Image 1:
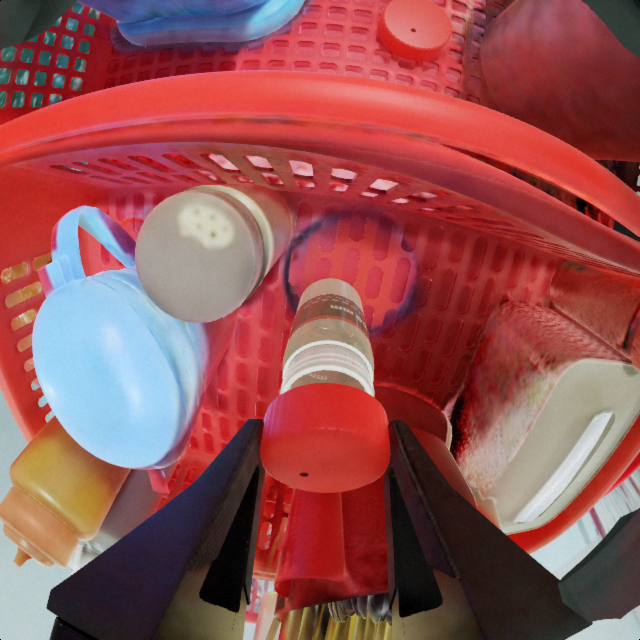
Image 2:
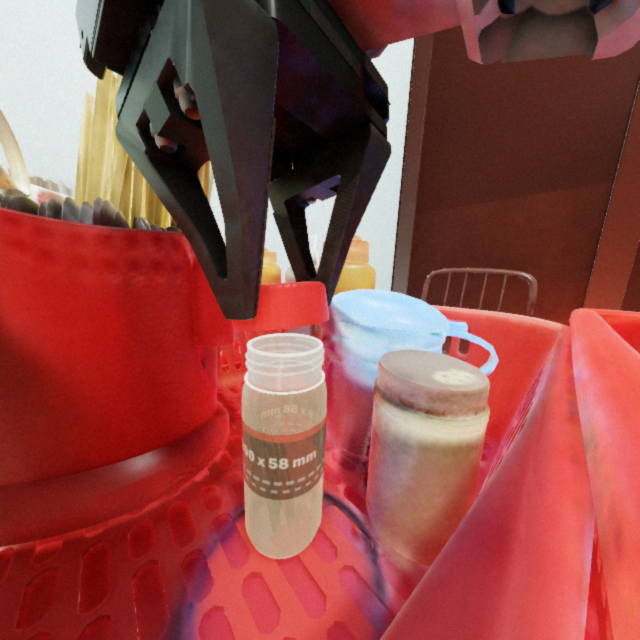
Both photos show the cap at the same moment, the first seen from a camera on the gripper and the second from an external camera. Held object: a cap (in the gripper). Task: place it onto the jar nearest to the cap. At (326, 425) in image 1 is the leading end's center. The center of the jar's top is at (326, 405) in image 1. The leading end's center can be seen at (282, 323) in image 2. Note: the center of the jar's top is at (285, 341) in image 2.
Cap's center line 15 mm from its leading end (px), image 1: (325, 462)
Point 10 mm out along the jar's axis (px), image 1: (326, 424)
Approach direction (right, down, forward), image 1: [0.04, -0.41, 0.91]
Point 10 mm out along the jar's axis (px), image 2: (286, 320)
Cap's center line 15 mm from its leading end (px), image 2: (279, 290)
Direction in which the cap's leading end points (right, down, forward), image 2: [0.09, 0.99, 0.10]
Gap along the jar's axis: 8.4 mm
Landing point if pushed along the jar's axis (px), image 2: (282, 340)
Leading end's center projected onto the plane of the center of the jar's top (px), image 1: (326, 410)
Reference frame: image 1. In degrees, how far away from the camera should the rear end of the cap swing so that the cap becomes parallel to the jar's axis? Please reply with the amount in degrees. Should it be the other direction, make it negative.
-9
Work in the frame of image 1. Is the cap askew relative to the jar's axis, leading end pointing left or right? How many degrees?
Left, 1 deg
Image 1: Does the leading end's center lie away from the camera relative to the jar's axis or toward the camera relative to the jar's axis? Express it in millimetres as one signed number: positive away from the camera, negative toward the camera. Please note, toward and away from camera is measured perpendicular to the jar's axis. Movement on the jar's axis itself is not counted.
2.3
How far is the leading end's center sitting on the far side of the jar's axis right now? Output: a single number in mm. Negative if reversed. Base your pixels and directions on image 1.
2.3
